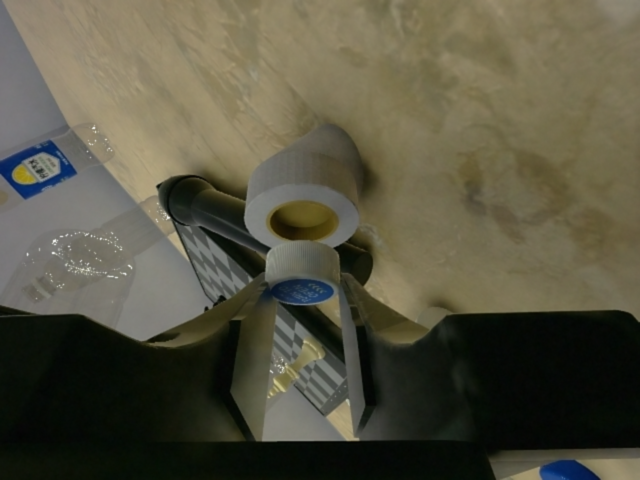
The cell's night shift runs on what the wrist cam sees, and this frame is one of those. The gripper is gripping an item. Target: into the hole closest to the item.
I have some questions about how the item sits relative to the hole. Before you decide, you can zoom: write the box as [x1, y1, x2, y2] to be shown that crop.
[240, 120, 420, 300]
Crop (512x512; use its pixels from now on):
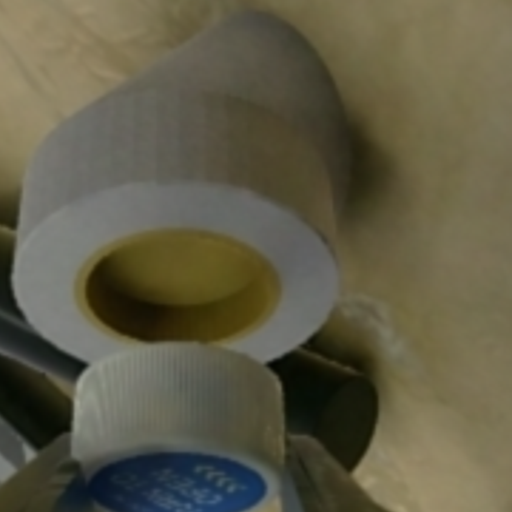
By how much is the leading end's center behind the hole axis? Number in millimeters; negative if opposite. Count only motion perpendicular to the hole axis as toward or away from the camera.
-9
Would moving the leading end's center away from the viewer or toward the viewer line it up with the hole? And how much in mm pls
9 mm away
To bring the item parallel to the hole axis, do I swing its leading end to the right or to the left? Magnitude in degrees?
1.0 deg left
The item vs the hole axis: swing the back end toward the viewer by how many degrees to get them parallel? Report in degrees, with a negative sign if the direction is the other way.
1.6
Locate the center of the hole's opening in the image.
x=178, y=295
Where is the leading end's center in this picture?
x=179, y=393
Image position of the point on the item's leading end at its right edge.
x=281, y=395
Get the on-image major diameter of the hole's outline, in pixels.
185
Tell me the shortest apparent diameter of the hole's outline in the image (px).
110
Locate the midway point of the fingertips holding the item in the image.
x=182, y=424
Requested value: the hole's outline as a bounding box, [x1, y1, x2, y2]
[84, 235, 269, 346]
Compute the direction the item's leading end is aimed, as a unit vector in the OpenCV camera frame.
[-0.01, -0.85, 0.53]
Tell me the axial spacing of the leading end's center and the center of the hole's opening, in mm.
25
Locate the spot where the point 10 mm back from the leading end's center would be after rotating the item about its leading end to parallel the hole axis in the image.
x=179, y=454
